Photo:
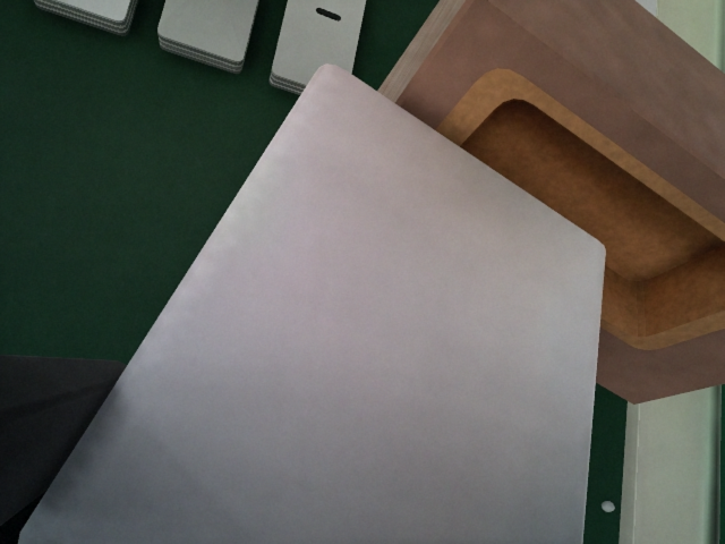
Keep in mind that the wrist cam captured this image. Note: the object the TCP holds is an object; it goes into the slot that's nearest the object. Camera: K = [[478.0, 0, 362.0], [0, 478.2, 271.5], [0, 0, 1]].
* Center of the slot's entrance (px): [587, 240]
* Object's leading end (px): [434, 202]
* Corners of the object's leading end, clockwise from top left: [324, 53], [614, 249], [506, 300], [273, 159]
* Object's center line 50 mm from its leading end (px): [328, 513]
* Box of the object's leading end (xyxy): [273, 53, 614, 300]
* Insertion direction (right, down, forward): [0.30, -0.76, 0.57]
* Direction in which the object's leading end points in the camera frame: [0.32, -0.80, 0.51]
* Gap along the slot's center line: 1 mm
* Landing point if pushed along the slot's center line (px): [435, 197]
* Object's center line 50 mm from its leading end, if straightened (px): [336, 512]
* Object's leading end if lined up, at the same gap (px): [587, 246]
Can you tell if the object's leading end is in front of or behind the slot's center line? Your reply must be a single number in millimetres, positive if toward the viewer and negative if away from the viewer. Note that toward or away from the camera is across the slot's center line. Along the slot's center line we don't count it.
5
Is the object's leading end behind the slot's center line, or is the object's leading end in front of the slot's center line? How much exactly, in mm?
In front, 5 mm
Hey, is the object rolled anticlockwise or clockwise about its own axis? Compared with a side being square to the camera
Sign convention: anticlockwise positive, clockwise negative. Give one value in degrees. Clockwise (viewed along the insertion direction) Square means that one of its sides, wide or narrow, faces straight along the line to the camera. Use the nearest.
-21
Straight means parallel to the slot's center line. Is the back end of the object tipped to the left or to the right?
left
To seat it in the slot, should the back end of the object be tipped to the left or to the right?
right
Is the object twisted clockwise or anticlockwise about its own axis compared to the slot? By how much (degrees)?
Clockwise, 1°
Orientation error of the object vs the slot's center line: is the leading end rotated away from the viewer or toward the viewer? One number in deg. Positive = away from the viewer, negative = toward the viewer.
-4
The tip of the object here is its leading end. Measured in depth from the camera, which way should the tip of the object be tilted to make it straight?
Away from the camera
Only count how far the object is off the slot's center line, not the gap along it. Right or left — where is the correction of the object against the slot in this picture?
Right
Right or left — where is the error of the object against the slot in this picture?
Left
